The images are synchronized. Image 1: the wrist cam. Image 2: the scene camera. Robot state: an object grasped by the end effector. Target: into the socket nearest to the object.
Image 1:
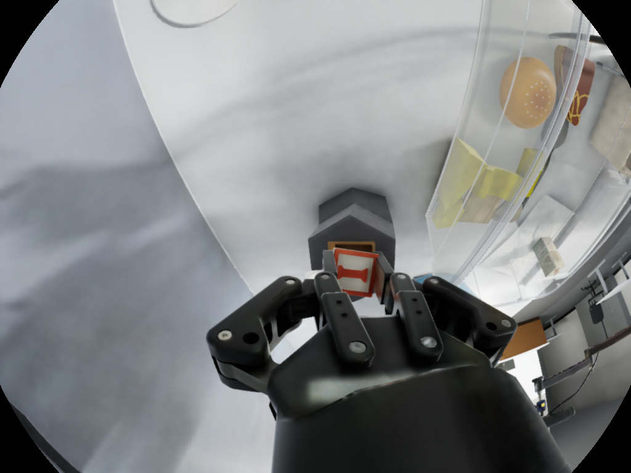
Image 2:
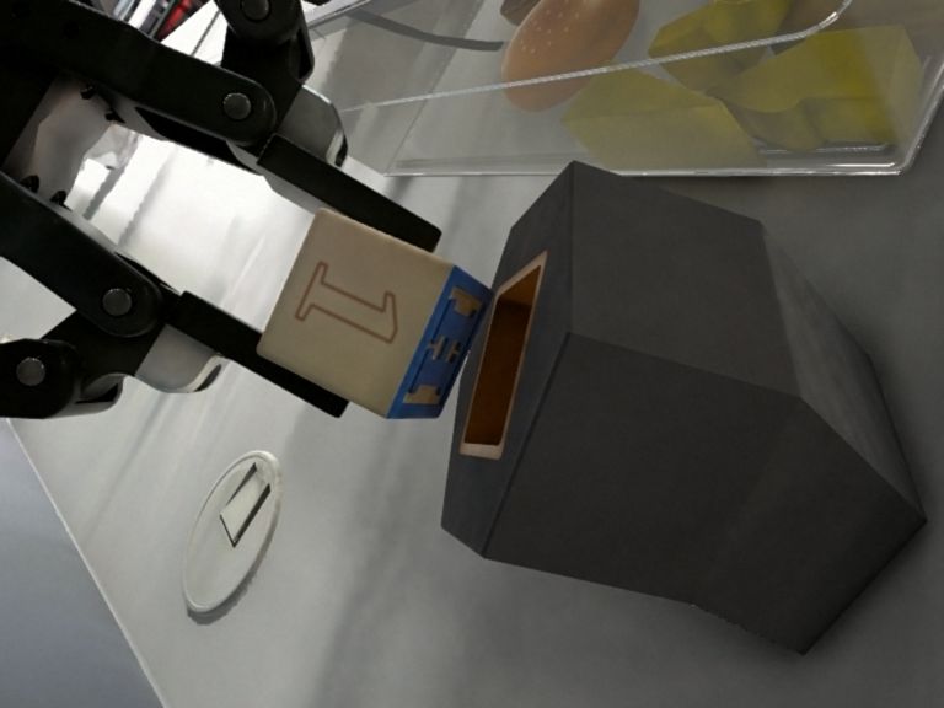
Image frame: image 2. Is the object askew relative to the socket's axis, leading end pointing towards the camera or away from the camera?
Towards

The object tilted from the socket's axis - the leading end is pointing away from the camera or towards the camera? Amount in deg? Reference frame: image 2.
Towards, 26.1°

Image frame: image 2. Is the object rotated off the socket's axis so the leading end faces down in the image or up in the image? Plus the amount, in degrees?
Down, 9.1°

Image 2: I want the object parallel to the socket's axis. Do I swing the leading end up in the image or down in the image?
Up

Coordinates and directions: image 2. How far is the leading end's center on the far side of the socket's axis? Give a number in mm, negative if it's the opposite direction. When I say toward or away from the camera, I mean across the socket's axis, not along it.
-0.1

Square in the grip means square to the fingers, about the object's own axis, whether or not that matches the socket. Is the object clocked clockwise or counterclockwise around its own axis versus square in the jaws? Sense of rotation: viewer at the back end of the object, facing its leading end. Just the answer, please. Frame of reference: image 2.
Clockwise

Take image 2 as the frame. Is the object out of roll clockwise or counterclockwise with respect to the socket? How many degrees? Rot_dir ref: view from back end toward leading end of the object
Clockwise, 10.3°
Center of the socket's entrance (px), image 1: (351, 262)
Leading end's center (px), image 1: (349, 269)
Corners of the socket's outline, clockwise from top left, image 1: (330, 244), (372, 244), (371, 280), (332, 279)
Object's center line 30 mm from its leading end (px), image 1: (353, 272)
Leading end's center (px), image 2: (447, 350)
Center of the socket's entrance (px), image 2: (498, 361)
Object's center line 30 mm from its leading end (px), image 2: (322, 293)
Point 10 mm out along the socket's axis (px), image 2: (450, 348)
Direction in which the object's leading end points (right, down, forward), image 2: [0.87, 0.40, -0.28]
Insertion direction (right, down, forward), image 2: [0.95, 0.26, 0.17]
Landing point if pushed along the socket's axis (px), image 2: (498, 364)
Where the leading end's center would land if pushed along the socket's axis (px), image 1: (351, 262)
